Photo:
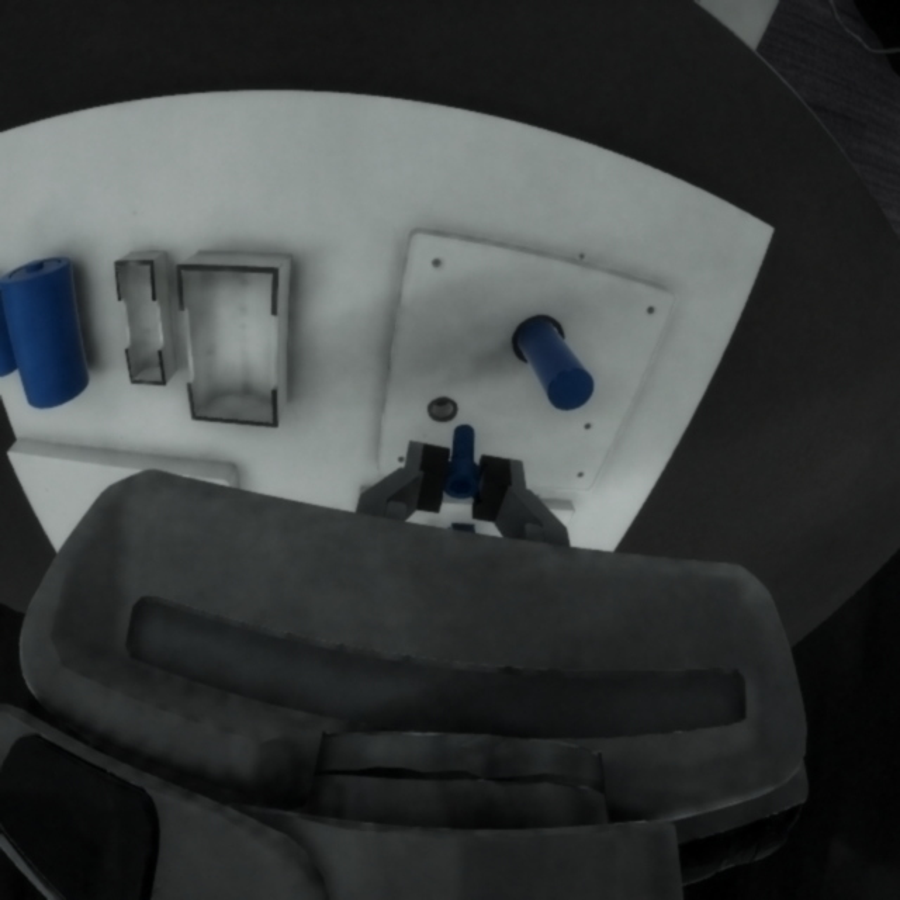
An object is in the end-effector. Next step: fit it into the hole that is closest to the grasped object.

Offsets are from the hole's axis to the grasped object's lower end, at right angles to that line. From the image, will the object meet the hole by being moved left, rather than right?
Yes
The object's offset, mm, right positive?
6.9 mm
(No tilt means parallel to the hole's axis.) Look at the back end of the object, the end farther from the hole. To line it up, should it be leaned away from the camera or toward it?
Toward it
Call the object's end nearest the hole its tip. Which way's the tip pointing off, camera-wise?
Toward the camera.
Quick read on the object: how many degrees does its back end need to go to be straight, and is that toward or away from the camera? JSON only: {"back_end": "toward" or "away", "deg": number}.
{"back_end": "toward", "deg": 4}
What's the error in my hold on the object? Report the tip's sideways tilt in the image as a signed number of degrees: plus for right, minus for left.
10°
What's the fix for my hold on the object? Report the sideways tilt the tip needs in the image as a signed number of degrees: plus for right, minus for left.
-10°
